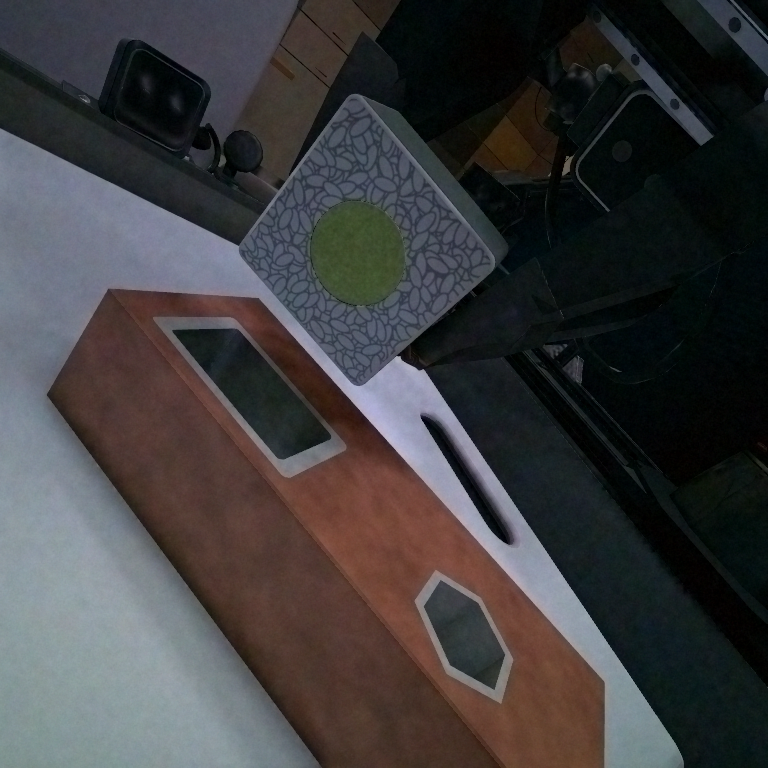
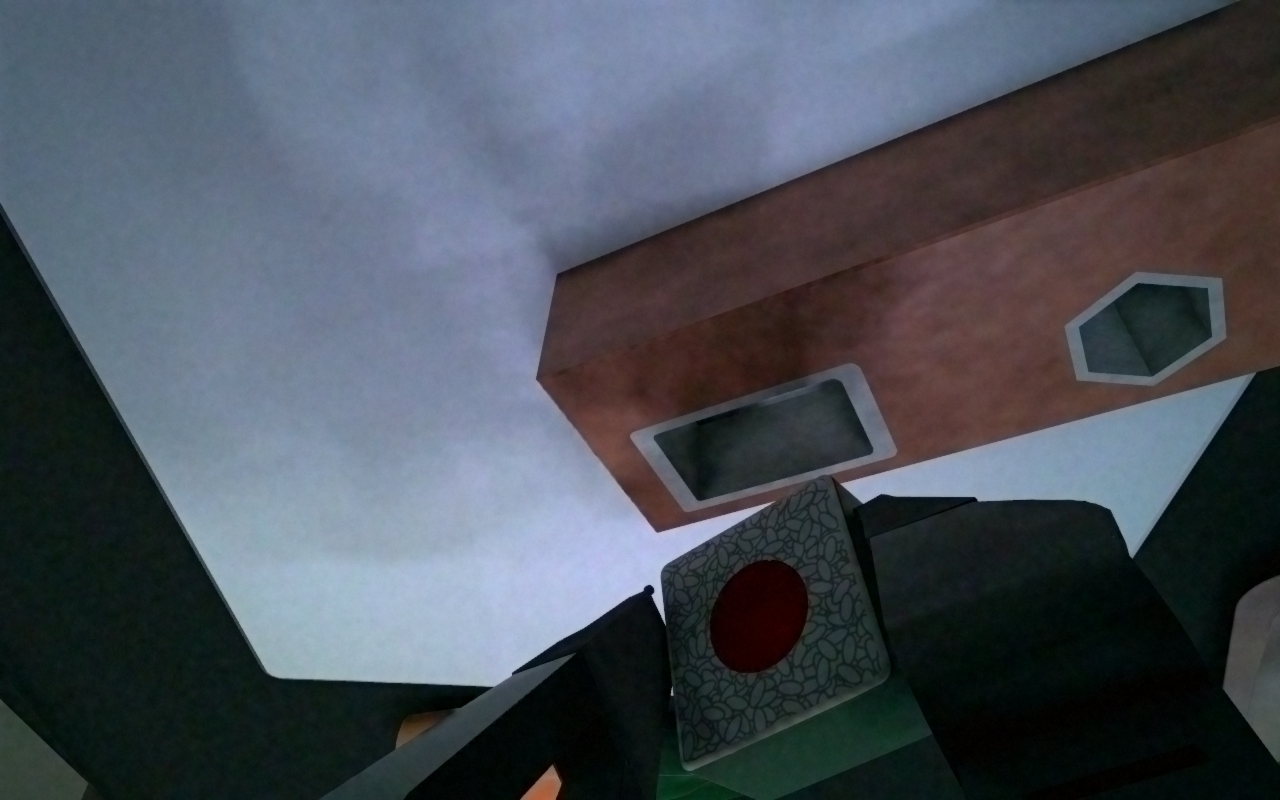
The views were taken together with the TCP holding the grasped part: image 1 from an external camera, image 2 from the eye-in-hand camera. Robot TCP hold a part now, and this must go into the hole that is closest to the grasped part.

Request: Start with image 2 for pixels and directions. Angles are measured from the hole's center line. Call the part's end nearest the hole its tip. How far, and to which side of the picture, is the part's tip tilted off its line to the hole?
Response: 9° to the left
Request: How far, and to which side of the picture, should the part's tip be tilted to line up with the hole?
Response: 9° to the right
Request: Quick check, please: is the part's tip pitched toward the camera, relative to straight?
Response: Yes
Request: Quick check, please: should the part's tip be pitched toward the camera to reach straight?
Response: No
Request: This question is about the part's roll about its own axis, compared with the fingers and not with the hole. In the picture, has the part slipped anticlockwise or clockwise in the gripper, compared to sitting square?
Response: anticlockwise
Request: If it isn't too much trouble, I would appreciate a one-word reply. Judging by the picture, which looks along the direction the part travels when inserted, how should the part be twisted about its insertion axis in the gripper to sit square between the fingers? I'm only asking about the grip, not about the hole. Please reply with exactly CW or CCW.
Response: CW
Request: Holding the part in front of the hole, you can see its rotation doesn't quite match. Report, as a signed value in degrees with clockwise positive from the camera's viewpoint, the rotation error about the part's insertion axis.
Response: -13 degrees
